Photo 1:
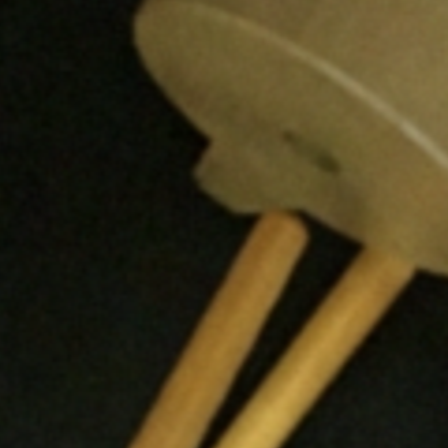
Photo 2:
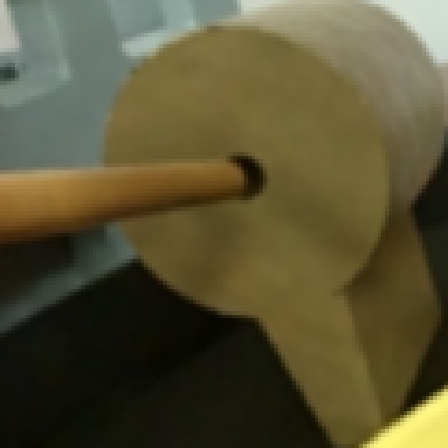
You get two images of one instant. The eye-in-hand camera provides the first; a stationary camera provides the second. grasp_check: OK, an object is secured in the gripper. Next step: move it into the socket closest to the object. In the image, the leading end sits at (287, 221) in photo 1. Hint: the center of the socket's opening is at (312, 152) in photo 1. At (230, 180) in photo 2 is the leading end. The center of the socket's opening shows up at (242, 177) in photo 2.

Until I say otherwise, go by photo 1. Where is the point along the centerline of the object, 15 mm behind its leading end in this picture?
(217, 349)
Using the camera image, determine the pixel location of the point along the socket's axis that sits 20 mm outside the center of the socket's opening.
(199, 327)
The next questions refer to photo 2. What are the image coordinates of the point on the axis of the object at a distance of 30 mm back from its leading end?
(104, 196)
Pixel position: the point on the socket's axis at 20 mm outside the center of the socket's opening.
(180, 223)
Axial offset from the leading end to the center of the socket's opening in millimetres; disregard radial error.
6.7 mm
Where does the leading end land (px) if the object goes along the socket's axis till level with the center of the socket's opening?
(248, 166)
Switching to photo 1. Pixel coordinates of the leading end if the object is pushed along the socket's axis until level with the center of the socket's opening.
(327, 160)
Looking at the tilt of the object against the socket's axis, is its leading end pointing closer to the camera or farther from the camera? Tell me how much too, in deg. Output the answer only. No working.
farther, 14°
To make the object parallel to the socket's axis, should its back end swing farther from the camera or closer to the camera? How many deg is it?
farther, 14°
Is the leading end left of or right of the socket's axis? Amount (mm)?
right, 1.8 mm
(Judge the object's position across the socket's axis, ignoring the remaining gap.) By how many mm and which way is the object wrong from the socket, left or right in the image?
1.8 mm right
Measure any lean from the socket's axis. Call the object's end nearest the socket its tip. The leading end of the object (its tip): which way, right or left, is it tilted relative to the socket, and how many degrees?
Left, 4°
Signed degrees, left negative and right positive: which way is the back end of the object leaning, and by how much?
+4°
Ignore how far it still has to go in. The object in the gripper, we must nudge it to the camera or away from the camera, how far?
Away from the camera, 0.9 mm.
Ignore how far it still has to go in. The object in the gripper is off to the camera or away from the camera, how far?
To the camera, 0.9 mm.
